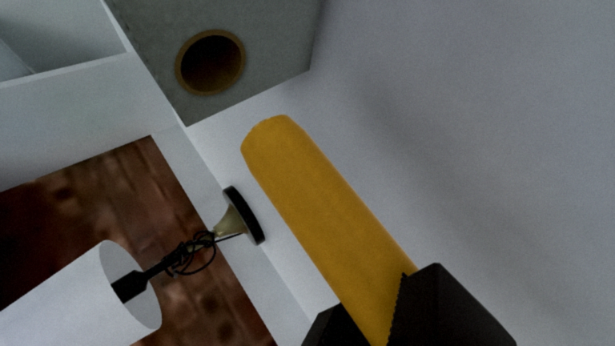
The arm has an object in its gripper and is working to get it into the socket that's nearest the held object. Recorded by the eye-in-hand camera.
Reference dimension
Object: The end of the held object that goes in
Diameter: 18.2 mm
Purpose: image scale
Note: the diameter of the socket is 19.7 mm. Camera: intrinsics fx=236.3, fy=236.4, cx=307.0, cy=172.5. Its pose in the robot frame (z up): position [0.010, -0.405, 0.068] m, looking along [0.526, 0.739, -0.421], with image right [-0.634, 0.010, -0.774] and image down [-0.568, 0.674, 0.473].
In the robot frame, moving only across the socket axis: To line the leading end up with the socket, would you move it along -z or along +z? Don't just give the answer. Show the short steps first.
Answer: Move right ≈ 0.1 mm, along [-0.13, -0.37, -0.92]
Move farther from the camera ≈ 3.1 mm, along [0.31, 0.86, -0.40]
z: 0.1 × -0.92 + 3.1 × -0.4 = -1.3 mm
Answer: -z
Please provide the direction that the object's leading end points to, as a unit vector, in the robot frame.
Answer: [0.92, -0.39, 0.02]
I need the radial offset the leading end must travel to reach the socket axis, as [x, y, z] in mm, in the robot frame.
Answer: [0.9, 2.6, -1.3]
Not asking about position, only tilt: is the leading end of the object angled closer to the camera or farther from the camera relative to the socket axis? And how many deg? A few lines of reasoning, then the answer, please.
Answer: If it were straight, the object would be seen about 61° from end-on
It's seen about 65° from end-on
Its back end leans 65 - 61 = 4° farther from the camera, so its leading end points closer to the camera
Answer: closer, 4 degrees
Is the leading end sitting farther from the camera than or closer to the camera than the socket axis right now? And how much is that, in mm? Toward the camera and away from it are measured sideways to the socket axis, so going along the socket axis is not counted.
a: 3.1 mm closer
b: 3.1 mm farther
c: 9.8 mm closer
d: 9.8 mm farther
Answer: a
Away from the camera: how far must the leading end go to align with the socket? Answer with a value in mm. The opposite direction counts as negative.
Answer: 3.1
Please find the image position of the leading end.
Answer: (262, 130)
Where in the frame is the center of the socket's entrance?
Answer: (213, 66)
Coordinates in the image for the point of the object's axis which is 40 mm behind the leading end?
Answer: (357, 256)
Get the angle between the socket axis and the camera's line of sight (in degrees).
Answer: 45 degrees
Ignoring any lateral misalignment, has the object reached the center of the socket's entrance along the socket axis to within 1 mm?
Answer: no
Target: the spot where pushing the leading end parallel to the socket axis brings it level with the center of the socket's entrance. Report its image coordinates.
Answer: (207, 59)
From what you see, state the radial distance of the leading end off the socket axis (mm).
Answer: 3.1 mm
